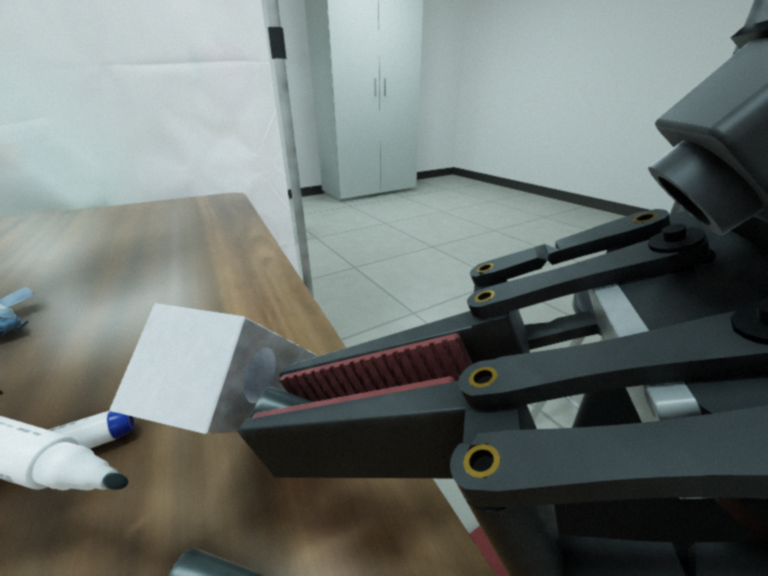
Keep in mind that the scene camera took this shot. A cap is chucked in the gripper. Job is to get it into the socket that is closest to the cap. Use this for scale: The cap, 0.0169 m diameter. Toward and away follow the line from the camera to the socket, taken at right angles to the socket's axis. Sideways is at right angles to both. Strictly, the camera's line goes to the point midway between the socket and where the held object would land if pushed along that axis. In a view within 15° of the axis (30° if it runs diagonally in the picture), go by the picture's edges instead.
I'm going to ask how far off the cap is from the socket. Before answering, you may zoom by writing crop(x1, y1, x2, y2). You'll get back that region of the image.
crop(120, 310, 350, 540)
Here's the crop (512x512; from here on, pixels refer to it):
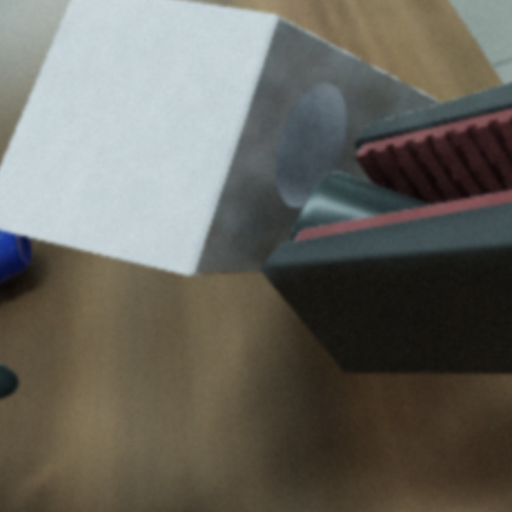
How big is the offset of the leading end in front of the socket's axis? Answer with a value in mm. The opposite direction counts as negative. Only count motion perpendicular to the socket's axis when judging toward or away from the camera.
3.4
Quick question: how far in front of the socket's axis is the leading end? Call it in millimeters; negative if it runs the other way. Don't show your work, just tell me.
3.4
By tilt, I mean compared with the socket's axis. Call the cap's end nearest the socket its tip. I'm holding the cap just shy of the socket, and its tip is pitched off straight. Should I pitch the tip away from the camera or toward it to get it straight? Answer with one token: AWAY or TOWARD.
AWAY
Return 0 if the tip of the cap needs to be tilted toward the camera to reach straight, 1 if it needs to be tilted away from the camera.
1
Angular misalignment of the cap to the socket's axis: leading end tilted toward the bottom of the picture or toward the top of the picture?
up
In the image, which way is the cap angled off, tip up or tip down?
Tip up
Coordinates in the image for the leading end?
[315, 222]
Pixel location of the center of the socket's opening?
[313, 144]
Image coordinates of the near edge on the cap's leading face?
[294, 221]
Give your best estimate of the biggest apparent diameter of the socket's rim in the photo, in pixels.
128 px
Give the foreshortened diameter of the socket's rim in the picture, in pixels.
62 px
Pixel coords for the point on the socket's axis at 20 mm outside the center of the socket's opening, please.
[420, 164]
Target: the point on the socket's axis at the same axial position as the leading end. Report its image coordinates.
[346, 150]
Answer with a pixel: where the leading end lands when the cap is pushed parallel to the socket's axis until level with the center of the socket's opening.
[281, 214]
